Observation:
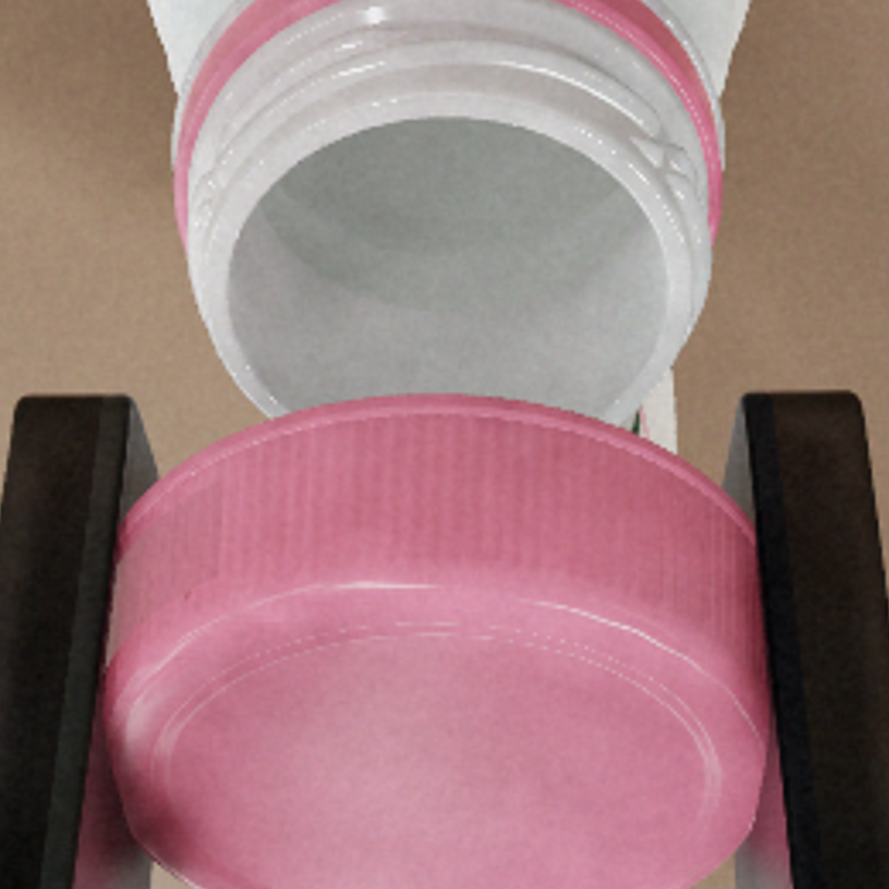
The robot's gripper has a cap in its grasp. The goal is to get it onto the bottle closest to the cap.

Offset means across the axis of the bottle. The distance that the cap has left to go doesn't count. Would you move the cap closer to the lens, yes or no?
Yes

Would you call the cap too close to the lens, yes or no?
No

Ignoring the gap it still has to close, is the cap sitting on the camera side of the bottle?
No

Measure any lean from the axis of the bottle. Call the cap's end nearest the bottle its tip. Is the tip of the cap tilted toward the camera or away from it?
toward

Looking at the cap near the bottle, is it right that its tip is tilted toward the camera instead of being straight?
Yes
